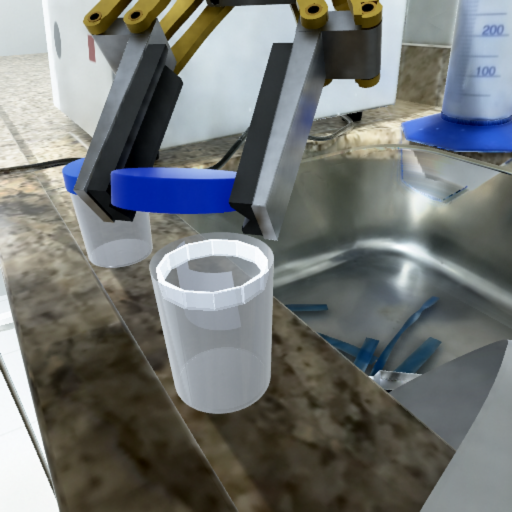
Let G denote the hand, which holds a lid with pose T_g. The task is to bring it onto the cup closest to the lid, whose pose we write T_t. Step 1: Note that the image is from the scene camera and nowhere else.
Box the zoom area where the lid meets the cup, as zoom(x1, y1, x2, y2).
zoom(40, 40, 340, 340)
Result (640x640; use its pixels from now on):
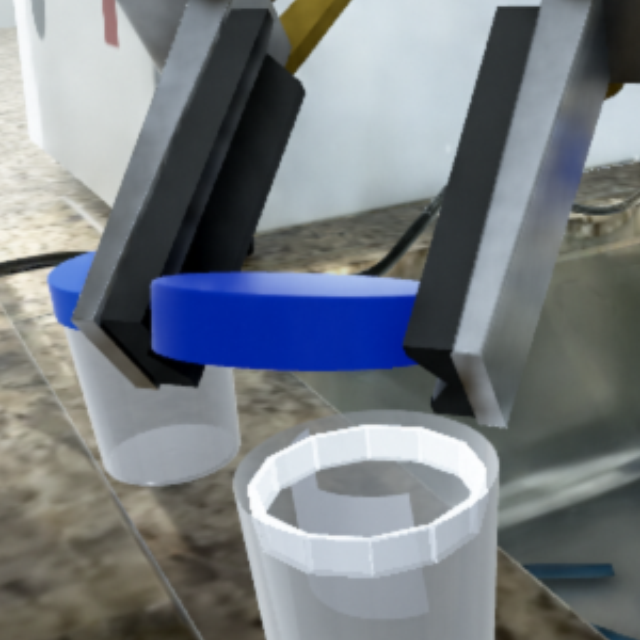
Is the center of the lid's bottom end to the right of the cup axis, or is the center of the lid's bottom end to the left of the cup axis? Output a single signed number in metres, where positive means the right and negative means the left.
-0.0084
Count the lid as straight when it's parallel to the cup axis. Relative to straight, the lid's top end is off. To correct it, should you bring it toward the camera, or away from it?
toward
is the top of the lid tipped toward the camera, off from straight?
no
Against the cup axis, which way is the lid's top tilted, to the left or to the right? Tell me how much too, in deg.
7 deg right
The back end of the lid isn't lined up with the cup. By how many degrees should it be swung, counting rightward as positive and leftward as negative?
-7°
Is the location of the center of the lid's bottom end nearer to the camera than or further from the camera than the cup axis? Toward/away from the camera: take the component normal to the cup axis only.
further
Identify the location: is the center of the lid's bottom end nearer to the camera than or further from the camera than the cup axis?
further
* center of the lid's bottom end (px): [301, 347]
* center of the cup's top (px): [367, 477]
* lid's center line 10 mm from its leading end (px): [301, 284]
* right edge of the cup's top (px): [485, 464]
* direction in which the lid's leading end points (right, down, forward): [-0.04, 0.97, 0.24]
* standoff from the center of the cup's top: 0.0220 m
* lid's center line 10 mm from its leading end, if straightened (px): [294, 287]
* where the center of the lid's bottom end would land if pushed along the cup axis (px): [316, 468]
